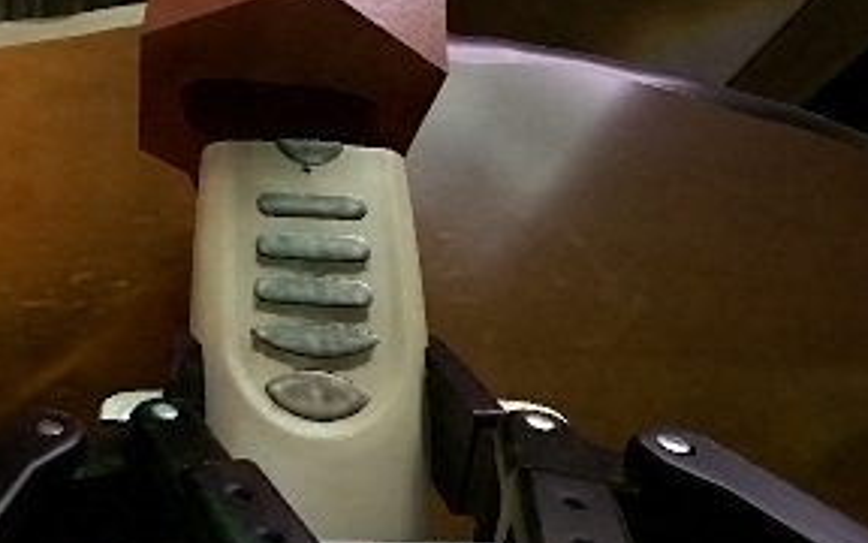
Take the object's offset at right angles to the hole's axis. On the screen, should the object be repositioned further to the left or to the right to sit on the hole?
It should be repositioned further to the left.
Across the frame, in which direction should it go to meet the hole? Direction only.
left
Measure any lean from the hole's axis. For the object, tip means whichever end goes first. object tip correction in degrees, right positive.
5
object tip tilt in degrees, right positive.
-5
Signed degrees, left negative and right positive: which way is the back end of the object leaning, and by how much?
+5°
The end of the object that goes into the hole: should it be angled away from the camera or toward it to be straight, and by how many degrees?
Away from the camera, 4°
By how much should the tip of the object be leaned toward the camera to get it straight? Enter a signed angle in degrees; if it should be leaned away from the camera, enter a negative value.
-4°
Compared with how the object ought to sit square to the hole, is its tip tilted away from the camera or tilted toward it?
Toward it
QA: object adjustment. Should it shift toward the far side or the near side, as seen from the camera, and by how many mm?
Far side, 5.2 mm
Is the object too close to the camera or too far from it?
Too close
